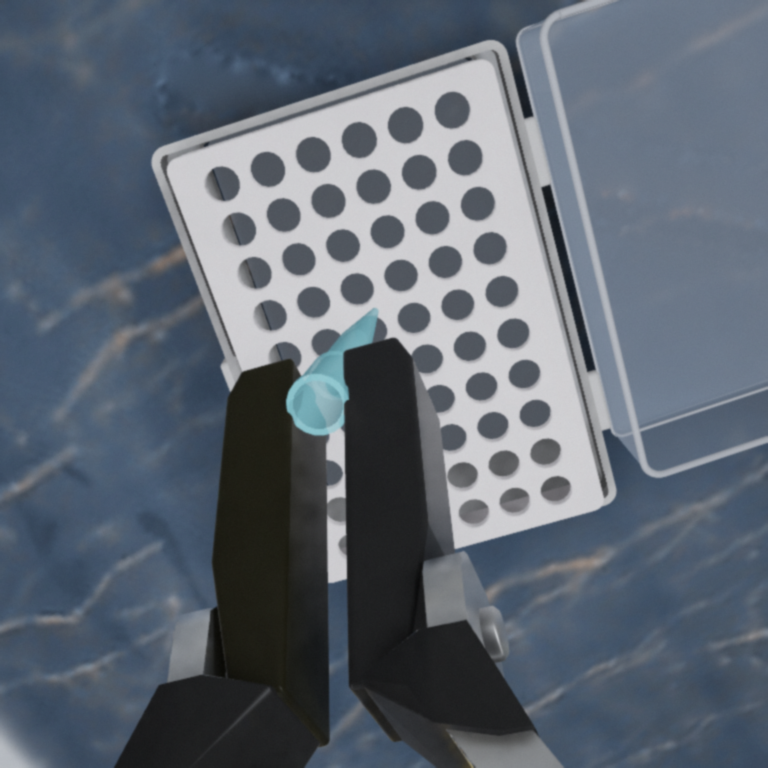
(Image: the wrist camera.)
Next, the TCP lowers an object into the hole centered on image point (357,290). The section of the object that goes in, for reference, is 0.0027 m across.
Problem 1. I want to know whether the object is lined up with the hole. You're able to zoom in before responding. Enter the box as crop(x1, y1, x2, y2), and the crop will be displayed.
crop(320, 260, 460, 400)
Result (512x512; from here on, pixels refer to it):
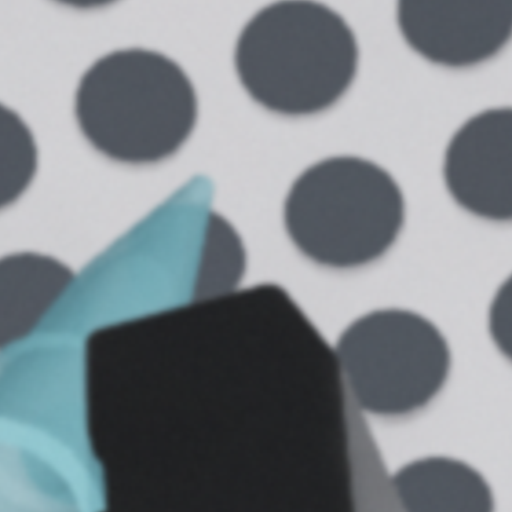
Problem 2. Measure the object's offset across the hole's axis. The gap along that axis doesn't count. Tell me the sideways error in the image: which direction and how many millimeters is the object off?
Right, 4.2 mm
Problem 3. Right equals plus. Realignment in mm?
-4.2 mm
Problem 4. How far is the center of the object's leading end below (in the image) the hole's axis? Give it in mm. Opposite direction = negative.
2.0
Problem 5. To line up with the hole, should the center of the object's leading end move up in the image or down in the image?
up
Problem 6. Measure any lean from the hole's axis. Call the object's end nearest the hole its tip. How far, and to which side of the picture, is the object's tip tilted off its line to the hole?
6.7° to the right
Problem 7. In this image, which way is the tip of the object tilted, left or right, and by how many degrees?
Right, 6.7 degrees
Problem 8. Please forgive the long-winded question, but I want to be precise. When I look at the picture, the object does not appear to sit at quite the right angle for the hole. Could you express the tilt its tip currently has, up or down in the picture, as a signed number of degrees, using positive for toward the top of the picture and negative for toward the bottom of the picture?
-3.2°
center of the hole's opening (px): [135, 110]
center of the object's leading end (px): [201, 187]
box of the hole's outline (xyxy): [73, 49, 196, 170]
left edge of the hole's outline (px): [73, 110]
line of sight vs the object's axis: 13.2 deg
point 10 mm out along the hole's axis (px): [131, 148]
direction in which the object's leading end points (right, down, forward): [0.11, -0.27, 0.96]
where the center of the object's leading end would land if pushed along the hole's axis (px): [202, 140]
